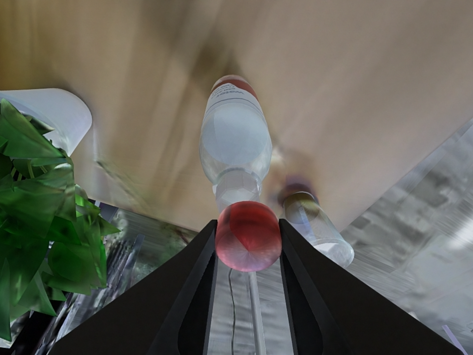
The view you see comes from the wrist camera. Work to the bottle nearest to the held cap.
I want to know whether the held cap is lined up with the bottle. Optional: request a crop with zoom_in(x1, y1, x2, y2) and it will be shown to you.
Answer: zoom_in(180, 150, 300, 270)
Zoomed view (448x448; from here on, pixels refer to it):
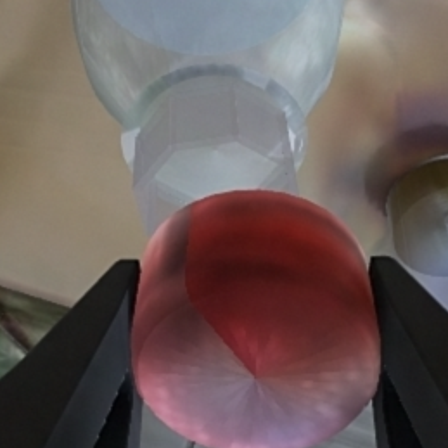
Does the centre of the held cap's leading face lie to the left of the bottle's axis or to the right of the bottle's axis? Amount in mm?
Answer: 5 mm right
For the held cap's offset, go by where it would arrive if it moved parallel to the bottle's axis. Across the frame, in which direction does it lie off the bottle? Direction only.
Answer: right
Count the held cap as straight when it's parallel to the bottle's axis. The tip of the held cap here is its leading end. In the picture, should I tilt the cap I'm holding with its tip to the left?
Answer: Yes
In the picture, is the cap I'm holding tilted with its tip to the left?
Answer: No
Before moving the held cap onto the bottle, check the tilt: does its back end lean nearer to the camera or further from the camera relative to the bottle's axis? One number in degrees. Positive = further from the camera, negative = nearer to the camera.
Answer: -5
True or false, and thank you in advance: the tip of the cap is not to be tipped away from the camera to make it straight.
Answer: True
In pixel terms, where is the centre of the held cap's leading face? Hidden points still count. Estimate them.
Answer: [254, 281]
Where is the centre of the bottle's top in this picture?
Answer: [217, 201]
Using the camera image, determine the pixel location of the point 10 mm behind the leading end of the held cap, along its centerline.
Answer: [255, 335]
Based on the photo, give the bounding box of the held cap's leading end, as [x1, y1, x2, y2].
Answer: [140, 189, 368, 361]
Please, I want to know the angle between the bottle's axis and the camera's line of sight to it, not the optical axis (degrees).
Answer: 42
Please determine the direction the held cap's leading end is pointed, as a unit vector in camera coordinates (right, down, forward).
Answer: [0.03, -0.51, 0.86]
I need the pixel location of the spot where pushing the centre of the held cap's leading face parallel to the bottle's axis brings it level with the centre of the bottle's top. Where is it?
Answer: [246, 201]
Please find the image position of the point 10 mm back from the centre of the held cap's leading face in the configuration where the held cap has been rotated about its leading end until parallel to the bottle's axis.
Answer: [260, 339]
